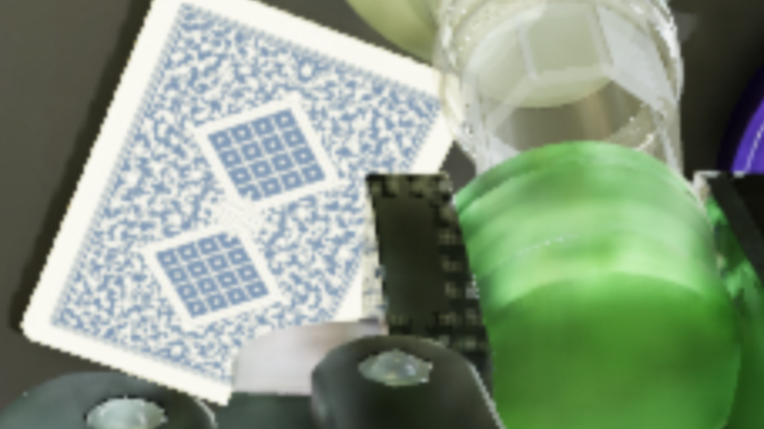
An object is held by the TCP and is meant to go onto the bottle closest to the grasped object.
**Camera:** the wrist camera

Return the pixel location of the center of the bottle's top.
(578, 157)
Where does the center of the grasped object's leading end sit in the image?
(568, 250)
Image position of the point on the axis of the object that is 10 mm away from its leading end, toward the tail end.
(584, 326)
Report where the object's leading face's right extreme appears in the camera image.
(708, 220)
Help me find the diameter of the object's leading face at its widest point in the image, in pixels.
282
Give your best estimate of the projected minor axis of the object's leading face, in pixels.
210
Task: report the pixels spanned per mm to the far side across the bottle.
9.2
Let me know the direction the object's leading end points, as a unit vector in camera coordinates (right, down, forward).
[0.00, -0.61, 0.79]
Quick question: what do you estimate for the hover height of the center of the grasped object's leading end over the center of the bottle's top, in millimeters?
9
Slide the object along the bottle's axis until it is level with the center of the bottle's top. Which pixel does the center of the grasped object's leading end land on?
(556, 197)
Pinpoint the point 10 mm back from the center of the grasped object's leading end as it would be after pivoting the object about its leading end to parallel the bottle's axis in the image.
(582, 314)
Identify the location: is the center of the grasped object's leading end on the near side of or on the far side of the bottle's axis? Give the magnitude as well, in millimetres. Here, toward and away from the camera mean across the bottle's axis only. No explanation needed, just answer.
4 mm to the far side
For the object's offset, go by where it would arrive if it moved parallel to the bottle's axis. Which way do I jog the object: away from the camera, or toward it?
toward
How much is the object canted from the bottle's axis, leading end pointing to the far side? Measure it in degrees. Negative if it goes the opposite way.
-8
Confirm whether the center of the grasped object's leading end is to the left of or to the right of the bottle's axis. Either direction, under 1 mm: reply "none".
left
